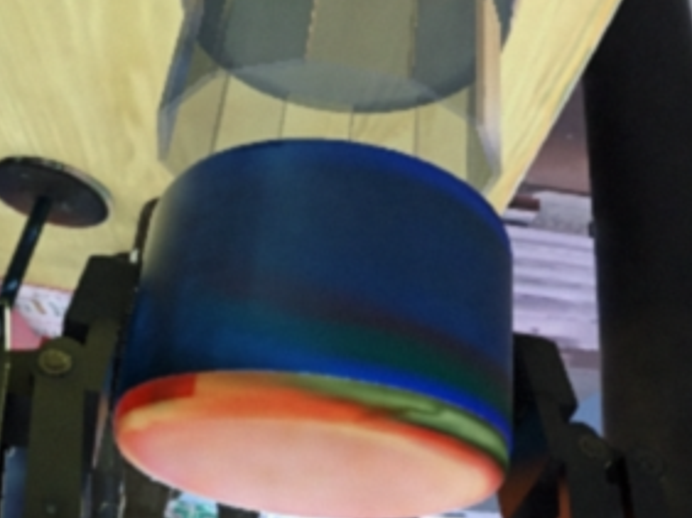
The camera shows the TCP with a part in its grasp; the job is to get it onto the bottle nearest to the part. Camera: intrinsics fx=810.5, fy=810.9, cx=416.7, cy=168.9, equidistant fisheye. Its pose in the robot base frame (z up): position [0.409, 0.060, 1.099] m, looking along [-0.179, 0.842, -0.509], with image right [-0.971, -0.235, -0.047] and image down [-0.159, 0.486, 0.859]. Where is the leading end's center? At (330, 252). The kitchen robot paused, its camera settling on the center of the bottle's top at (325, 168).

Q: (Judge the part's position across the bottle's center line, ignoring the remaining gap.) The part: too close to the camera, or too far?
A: Too far
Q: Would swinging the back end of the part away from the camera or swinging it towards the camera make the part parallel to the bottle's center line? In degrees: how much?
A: 7° away
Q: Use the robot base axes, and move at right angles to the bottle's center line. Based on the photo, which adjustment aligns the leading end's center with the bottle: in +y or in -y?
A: -y
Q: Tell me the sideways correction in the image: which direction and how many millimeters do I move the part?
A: Left, 2 mm
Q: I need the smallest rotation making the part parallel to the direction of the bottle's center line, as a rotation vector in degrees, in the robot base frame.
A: [-7, -1, 0]
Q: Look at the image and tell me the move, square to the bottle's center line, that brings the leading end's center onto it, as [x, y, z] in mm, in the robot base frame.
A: [3.9, -15.9, 0.0]
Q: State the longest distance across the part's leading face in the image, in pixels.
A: 359
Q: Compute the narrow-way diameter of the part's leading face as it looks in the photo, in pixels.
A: 192
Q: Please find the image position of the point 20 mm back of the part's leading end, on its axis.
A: (319, 356)
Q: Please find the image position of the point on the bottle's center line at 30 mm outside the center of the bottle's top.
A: (305, 346)
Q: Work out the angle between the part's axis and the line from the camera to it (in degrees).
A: 59
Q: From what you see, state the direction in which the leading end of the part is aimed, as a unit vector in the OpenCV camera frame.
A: [0.03, -0.79, 0.61]
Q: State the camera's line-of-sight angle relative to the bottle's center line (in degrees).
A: 60
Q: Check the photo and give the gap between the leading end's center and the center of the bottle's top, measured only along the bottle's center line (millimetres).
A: 7
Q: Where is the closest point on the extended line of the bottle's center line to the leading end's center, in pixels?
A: (320, 208)
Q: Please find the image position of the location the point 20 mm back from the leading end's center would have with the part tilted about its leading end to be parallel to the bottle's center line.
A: (319, 361)
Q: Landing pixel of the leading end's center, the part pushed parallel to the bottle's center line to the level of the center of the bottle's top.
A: (334, 215)
